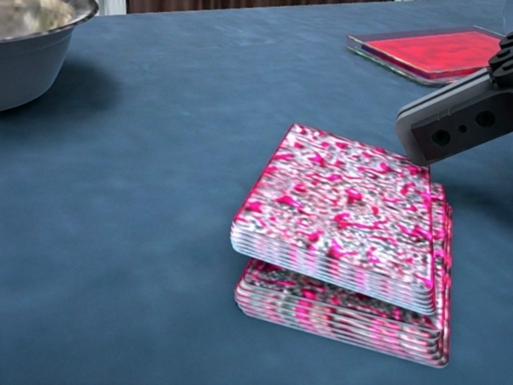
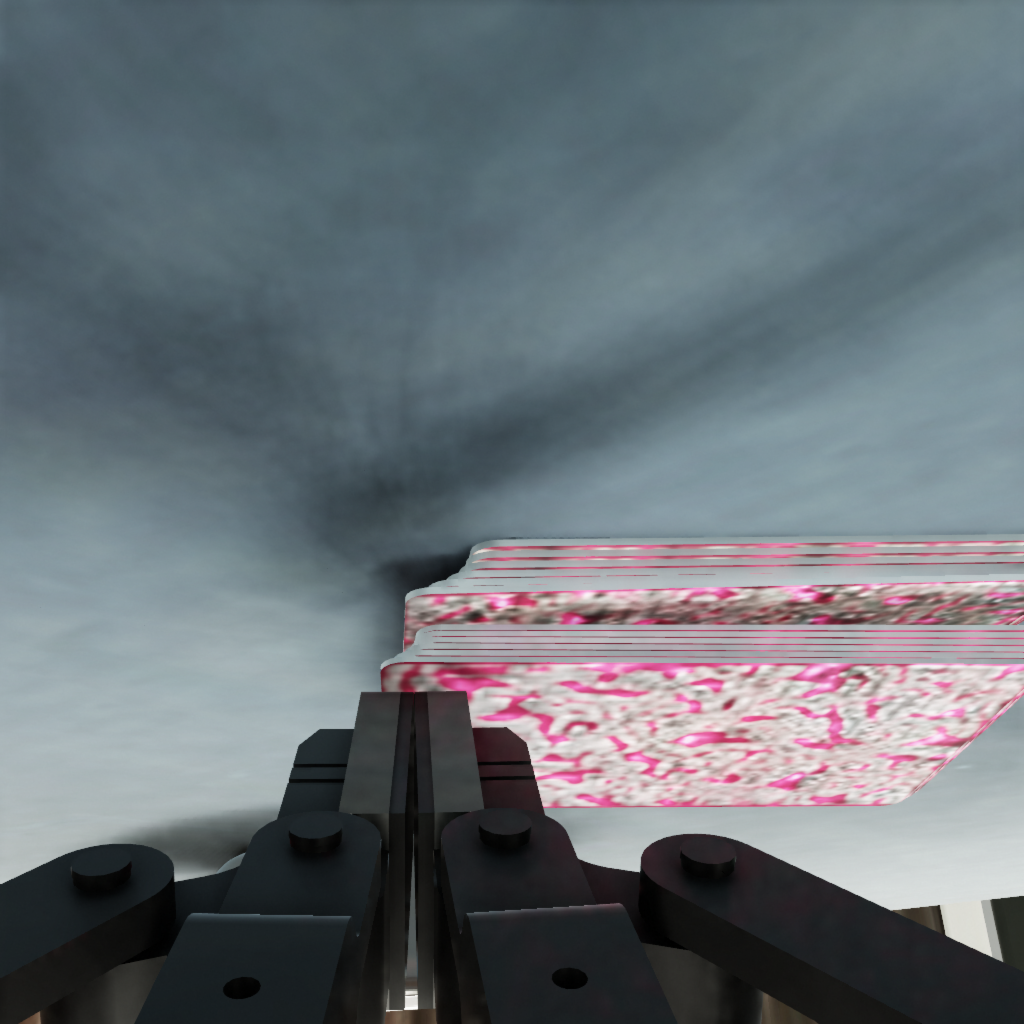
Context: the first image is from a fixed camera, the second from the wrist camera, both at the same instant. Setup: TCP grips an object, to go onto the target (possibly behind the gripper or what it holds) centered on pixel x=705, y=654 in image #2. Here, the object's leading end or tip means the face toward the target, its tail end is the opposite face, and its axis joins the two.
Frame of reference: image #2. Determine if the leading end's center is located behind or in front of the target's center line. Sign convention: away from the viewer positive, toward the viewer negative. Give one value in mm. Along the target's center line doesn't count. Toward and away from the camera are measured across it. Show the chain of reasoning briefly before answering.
Image #2: leading end at [707, 712], target at [705, 654]
Image #1: leading end at [346, 206], target at [357, 227]
Let g be the gap along the axis, d the offset away from image #2's camera, and s the offset to the right in image #2
s ≈ -0.8 mm
In image #2 it looks 8.6 mm out along the axis: 0.96 g + 0.28 d = 8.6
In image #1 it looks -4.9 mm across the axis (right is positive): -0.97 d + 0.24 s = -4.9
Solving: g = 7.5 mm, d = 4.9 mm
Final answer: 4.9

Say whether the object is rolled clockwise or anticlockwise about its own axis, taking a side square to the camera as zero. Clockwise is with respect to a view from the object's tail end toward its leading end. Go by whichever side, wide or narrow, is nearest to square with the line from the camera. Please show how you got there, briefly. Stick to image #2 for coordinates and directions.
Across its leading end, its midline runs from [414, 713] to [991, 711]
Square to the camera, that would run from [423, 739] to [1011, 683]
So it's rolled about 14° clockwise
Final answer: clockwise

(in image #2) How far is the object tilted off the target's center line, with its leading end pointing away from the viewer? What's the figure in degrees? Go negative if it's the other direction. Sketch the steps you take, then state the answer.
If it were straight, the object would be seen about 77° from end-on
It's seen about 68° from end-on
Its tail end leans 77 - 68 = 9° toward the viewer, so its leading end points away from the viewer
Final answer: 9

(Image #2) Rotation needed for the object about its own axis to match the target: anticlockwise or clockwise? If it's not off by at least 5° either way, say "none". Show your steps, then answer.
Across its leading end, its midline runs from [414, 713] to [991, 711]
Matched to the target, that would run from [414, 708] to [986, 716]
So it's rolled about 2° anticlockwise
Final answer: none

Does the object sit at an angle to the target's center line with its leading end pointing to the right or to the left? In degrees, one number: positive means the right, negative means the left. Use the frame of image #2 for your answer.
0

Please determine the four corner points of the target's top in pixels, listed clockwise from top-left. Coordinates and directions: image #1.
[304, 156], [447, 184], [444, 340], [233, 286]

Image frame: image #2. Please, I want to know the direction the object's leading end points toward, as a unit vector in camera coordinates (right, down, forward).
[-0.03, -0.85, 0.53]

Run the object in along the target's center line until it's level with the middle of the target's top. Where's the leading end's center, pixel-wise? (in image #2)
[701, 664]

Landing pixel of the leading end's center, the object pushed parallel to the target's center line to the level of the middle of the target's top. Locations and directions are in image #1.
[343, 224]
